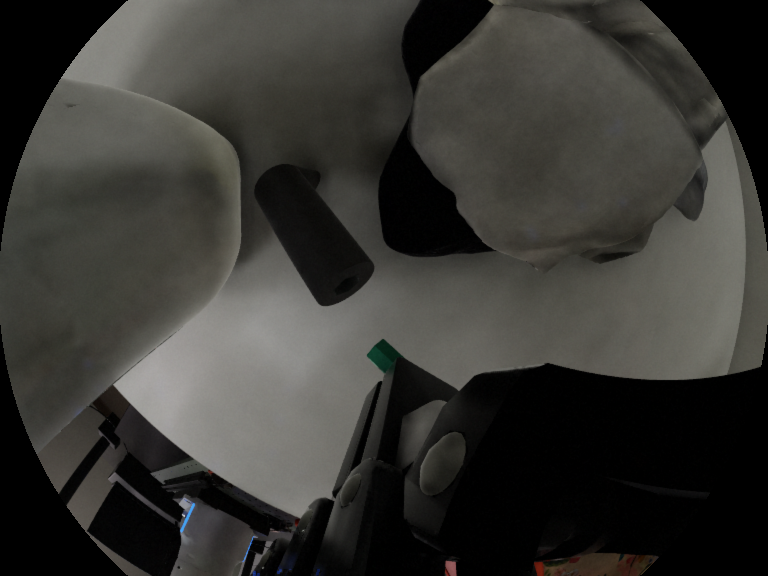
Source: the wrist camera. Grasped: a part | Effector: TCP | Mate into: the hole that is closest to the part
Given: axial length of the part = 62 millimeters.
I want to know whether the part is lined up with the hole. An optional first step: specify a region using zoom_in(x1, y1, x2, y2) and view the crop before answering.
zoom_in(260, 240, 420, 400)
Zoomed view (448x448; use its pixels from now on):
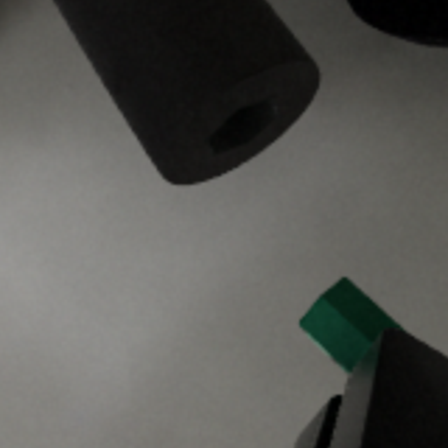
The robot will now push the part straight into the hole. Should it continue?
No. Swing the part's rear end 11 deg left and 2 deg away from the camera, pivoting on its leading end. Move the part 0.42 cm right and 0.98 cm towards the camera. Then guide it straight in.
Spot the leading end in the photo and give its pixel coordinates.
(321, 302)
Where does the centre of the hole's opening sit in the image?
(243, 126)
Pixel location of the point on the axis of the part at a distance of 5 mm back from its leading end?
(354, 333)
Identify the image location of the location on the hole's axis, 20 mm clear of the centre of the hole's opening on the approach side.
(359, 284)
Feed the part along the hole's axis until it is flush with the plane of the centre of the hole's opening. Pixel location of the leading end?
(230, 174)
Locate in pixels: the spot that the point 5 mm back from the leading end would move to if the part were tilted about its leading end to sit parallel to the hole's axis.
(348, 339)
